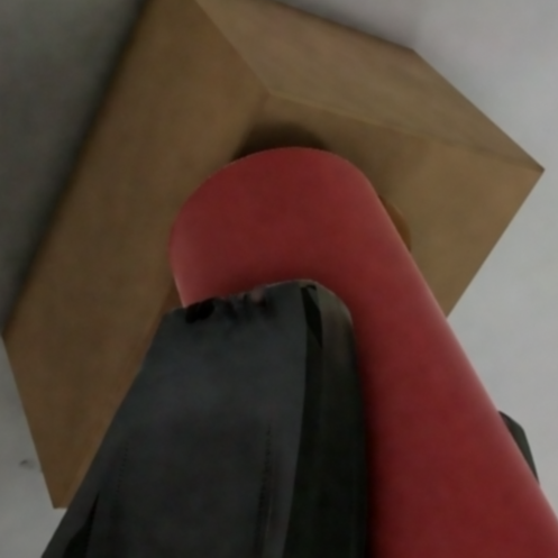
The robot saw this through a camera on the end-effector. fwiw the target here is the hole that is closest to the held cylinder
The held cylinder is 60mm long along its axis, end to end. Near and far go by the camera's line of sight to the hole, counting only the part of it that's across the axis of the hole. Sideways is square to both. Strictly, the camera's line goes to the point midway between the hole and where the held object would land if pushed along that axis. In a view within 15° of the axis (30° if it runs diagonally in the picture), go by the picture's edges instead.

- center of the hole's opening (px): (320, 275)
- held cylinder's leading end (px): (274, 234)
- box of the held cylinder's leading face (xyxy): [167, 145, 377, 311]
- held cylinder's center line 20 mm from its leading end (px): (318, 344)
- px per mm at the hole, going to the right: 6.9
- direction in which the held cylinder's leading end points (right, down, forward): [-0.26, -0.65, 0.72]
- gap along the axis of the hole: 4.0 mm
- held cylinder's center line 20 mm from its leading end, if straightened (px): (341, 332)
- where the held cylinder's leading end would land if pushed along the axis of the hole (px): (263, 217)

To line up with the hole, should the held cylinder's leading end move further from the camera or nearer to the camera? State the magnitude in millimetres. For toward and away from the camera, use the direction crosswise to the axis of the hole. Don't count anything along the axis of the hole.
16.0 mm further

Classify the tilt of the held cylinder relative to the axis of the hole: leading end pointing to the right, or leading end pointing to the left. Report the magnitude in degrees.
9° right

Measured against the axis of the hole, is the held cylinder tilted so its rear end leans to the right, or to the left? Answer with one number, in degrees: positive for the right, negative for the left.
-9
